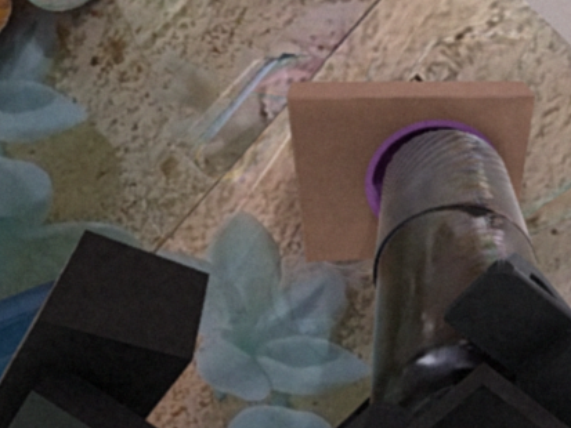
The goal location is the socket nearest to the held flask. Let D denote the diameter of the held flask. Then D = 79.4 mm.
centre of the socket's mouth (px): (434, 184)
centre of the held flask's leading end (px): (445, 188)
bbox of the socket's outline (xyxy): [372, 126, 495, 235]
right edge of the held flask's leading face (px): (507, 173)
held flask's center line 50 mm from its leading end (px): (450, 229)
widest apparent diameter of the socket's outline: 125 px
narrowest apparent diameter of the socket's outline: 107 px
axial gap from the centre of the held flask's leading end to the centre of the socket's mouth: 7.9 mm
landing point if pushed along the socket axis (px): (443, 182)
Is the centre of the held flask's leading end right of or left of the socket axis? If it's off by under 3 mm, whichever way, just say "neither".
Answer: right
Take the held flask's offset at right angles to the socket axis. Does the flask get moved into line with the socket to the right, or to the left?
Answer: left
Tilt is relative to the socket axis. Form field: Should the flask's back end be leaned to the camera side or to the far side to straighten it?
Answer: The back end should be leaned 6° to the far side.
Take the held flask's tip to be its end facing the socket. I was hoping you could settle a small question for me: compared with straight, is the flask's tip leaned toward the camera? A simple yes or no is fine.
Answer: No
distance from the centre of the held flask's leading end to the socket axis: 6.0 mm
